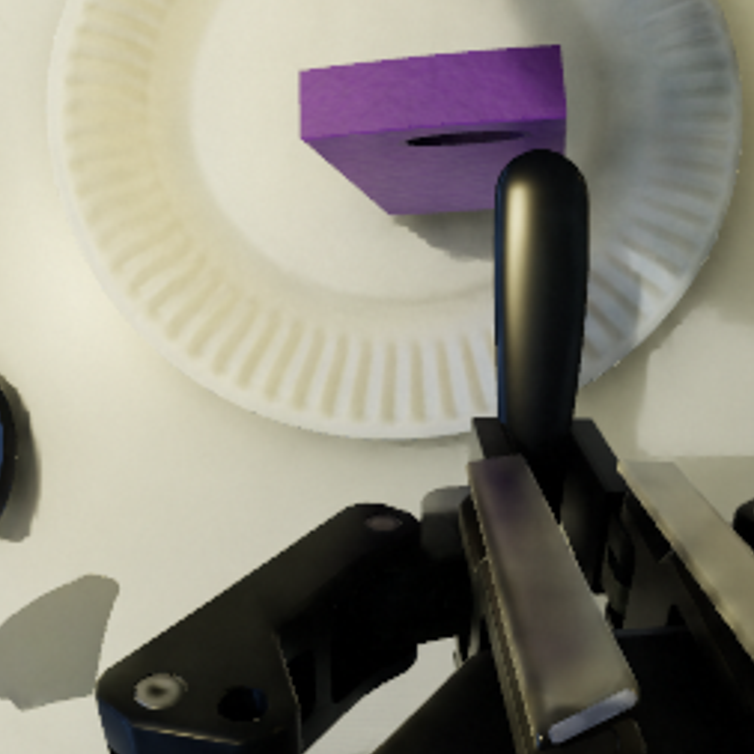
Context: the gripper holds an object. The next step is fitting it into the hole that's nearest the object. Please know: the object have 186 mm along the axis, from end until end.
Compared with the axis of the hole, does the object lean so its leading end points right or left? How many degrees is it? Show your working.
Leading end at [541, 149]
50 mm back along its center line: [537, 384]
If it were straight, that would be at [553, 384]
The difference has a component of 16.0 px left
At about 4.77 px/mm, that's 16.0 / 4.77 = 3.4 mm
Its rear end leans asin(3.4 / 50) = 4° that way, so its leading end points right
Answer: Right, 4°
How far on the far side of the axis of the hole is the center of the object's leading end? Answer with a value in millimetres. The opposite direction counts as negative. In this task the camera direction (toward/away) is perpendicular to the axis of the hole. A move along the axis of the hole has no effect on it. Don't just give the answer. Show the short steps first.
Leading end at [541, 149], hole at [464, 138]
Gap along the axis ≈ 2.6 mm
Pushed straight in, it lands at [540, 138]
Its miss has a component of 3.8 px to the far side
Scale that way ≈ 1.32 px/mm
Offset = 3.8 / 1.32 = 2.9 mm
Answer: 2.9
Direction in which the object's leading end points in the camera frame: [0.03, -1.00, -0.01]
